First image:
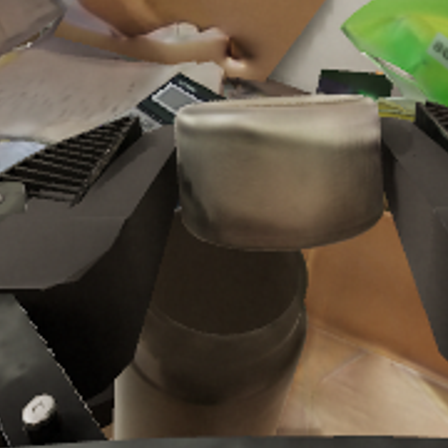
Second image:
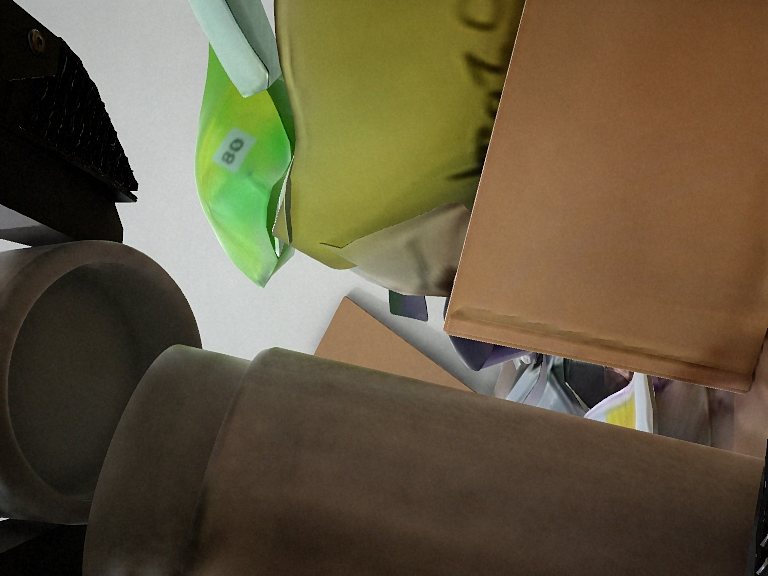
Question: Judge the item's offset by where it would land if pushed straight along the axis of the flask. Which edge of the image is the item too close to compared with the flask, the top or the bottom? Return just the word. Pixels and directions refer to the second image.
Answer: top
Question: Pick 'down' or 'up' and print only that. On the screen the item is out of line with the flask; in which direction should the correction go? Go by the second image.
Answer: down
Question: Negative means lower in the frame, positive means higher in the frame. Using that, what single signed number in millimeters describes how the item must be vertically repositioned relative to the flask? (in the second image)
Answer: -18 mm
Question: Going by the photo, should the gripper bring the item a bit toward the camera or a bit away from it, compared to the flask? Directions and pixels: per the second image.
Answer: A bit toward the camera, 6 mm.
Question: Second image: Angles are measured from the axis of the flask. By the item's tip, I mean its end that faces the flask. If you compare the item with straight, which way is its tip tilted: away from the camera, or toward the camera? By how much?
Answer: Toward the camera, 26.7 degrees
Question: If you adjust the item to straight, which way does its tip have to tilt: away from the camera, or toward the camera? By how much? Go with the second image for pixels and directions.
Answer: Away from the camera, 26.7 degrees
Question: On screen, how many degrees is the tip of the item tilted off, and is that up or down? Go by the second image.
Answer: 7.9°, up
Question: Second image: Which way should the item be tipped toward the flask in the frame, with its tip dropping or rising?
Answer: dropping
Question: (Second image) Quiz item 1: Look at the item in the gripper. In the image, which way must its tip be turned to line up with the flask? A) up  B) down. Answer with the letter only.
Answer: B
